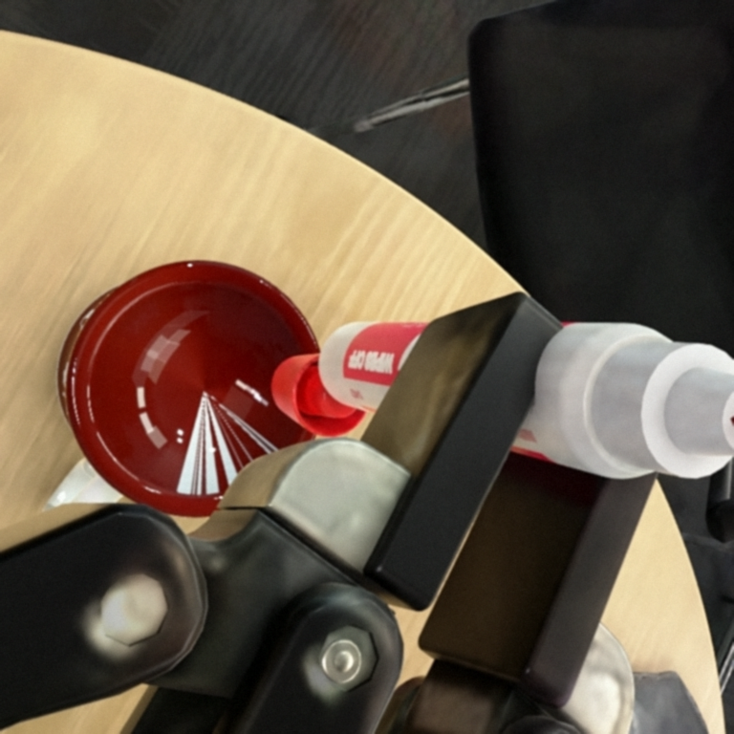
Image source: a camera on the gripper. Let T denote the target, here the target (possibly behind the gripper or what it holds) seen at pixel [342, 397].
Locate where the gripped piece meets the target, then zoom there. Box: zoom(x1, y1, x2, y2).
zoom(280, 280, 460, 460)
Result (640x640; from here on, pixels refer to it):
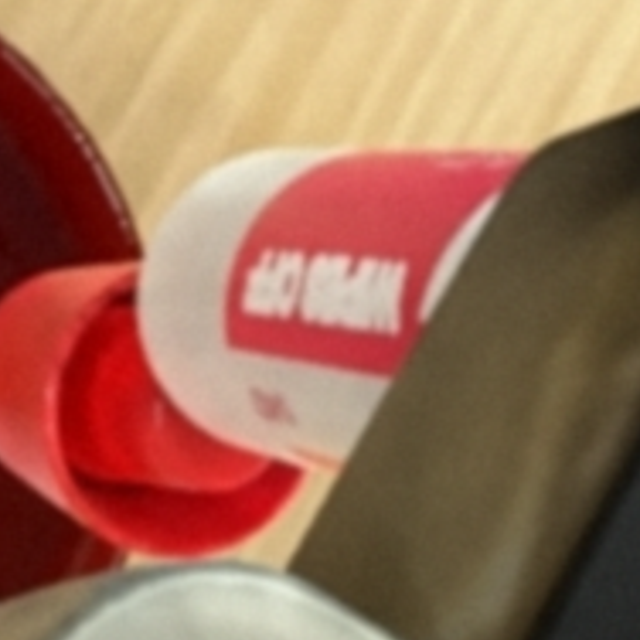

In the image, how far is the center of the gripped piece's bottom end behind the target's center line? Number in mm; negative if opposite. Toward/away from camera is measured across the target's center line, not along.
2.0

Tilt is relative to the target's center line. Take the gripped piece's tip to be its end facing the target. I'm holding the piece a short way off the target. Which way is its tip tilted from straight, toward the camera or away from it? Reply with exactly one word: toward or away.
away

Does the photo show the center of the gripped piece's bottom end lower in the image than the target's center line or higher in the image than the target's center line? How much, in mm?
7.5 mm higher

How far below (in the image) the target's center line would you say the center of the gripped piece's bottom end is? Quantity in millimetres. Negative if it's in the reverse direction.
-7.5

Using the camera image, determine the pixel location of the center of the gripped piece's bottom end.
(277, 300)

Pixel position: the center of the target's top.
(221, 417)

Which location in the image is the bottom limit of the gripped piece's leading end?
(254, 448)

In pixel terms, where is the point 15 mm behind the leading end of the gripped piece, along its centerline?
(364, 312)

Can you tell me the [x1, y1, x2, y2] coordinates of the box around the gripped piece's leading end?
[133, 150, 417, 450]

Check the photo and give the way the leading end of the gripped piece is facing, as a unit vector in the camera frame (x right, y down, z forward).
[-0.33, -0.05, 0.94]

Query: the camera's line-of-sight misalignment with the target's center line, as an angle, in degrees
22

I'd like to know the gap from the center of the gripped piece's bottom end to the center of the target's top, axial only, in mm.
1.1

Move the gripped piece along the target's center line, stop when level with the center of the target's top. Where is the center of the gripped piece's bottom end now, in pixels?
(270, 299)
